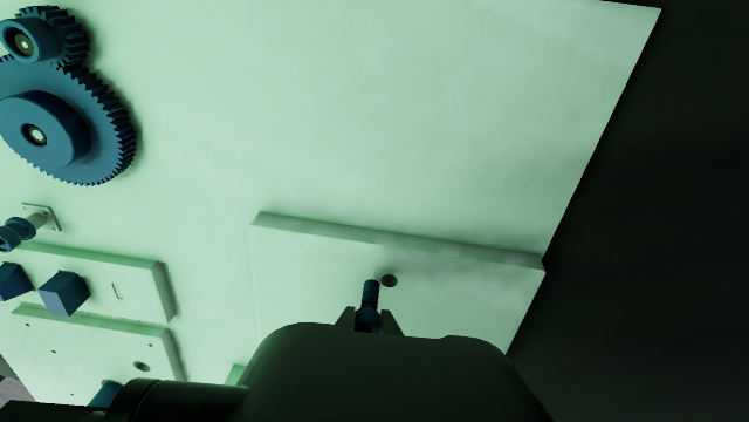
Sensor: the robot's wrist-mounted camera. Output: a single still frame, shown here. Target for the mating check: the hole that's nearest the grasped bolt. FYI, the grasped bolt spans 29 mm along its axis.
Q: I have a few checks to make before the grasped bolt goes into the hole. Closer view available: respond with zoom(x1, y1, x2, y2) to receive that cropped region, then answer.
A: zoom(320, 230, 440, 350)
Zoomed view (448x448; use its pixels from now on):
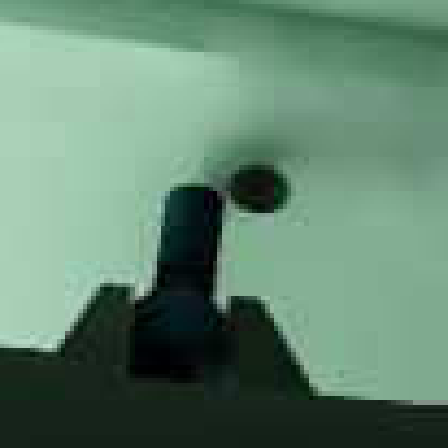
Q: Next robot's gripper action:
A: Tilt the grasped bolt's rear end 3 degrees toward the camera, pivoting on its leading end. Move the grasped bolt 8.7 mm right. Then push it straight in.
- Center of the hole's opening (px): (259, 190)
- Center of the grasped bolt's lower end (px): (195, 201)
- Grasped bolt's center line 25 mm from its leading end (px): (173, 350)
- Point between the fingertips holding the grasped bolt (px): (167, 319)
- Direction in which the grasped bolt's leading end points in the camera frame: [0.10, -0.58, 0.81]
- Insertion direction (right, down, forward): [0.11, -0.54, 0.83]
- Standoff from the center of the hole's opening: 4.0 mm
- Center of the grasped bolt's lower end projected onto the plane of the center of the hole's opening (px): (198, 181)
